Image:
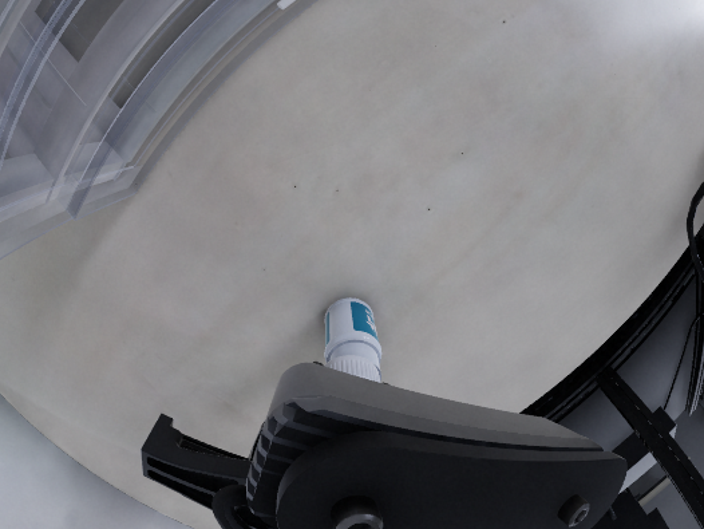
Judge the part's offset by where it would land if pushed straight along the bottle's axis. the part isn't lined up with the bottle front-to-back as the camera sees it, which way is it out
forward, toward the camera
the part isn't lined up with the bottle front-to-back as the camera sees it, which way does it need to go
back, away from the camera
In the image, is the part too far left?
Yes
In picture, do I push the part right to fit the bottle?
Yes
